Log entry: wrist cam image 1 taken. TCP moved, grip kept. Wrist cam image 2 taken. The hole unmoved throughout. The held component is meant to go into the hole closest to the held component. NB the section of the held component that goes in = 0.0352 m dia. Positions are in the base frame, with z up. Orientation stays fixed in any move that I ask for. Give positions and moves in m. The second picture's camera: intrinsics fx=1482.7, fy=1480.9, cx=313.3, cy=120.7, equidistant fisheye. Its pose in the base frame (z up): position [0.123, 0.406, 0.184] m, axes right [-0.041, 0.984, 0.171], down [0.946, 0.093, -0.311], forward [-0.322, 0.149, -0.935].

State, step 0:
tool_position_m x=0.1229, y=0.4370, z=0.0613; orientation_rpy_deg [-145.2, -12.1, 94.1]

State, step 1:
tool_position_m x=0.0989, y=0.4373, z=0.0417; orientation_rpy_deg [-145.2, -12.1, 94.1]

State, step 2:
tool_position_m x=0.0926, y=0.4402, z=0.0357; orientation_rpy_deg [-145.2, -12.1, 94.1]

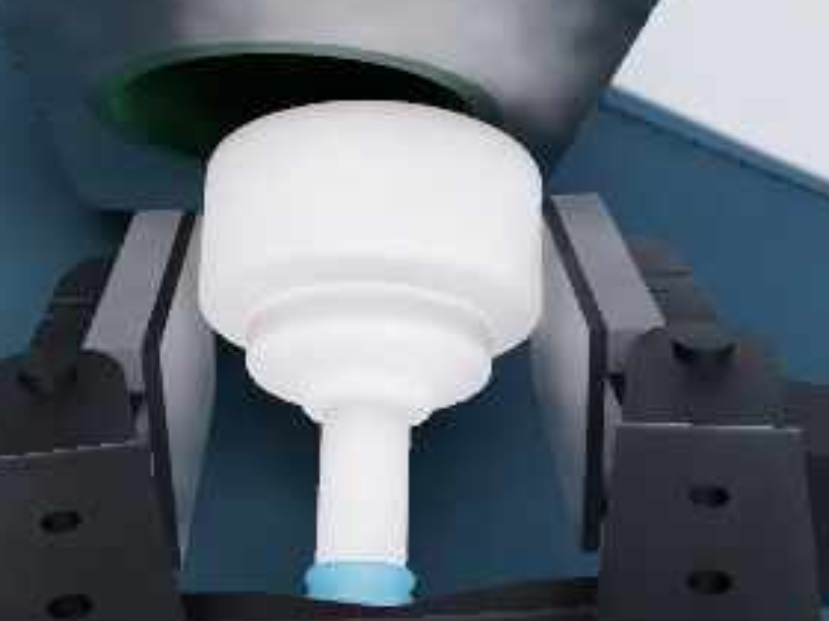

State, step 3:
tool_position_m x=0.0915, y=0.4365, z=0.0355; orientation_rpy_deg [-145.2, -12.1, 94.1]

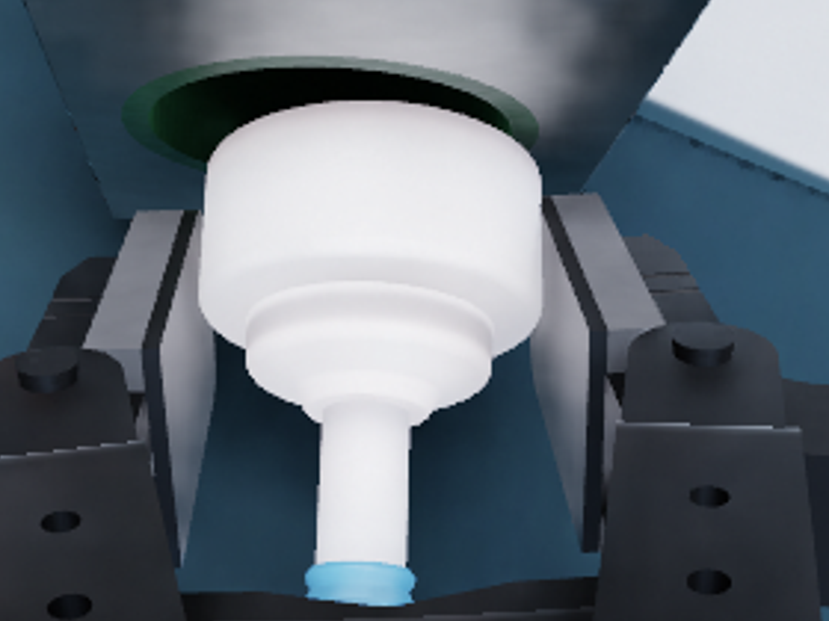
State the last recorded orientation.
[-145.2, -12.1, 94.1]
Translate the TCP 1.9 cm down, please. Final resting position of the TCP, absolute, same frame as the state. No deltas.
x=0.0915, y=0.4365, z=0.0165
